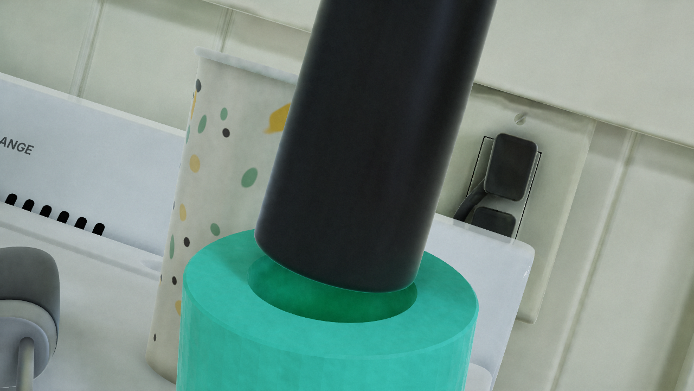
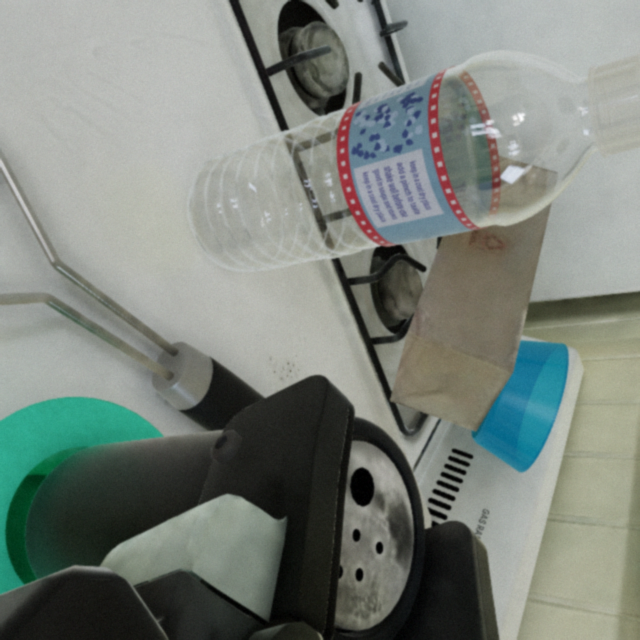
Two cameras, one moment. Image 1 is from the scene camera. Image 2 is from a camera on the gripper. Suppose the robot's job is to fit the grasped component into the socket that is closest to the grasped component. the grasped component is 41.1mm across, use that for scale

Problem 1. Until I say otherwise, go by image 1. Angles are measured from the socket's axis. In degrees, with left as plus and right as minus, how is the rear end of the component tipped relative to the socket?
-9°
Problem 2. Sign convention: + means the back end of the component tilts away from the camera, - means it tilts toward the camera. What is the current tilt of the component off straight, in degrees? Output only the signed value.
+5
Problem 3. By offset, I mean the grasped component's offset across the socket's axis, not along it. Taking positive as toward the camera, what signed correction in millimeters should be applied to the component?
+1.8 mm
